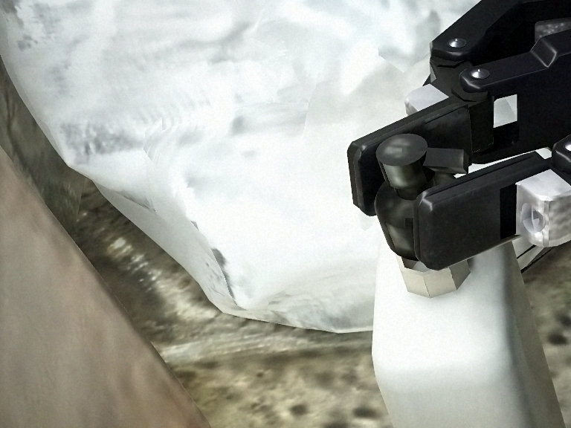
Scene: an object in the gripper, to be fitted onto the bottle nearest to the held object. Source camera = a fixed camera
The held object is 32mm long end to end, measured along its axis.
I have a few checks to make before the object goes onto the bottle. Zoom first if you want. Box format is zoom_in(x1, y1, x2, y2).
zoom_in(301, 110, 571, 380)
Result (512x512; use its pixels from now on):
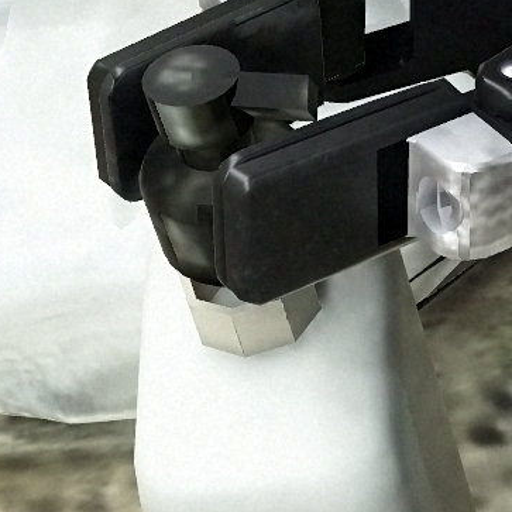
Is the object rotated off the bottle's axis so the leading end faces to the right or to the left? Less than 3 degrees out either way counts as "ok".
ok
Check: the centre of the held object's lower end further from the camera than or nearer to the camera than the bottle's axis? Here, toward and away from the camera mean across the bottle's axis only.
nearer
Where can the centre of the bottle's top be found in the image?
(241, 268)
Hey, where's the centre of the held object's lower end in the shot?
(247, 234)
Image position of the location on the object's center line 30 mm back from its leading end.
(190, 77)
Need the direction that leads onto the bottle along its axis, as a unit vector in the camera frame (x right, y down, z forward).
[0.29, 0.73, 0.61]
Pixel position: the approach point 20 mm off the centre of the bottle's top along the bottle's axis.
(208, 168)
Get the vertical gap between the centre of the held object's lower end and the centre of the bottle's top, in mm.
13.0 mm
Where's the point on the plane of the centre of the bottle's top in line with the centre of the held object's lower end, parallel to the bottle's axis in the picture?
(269, 299)
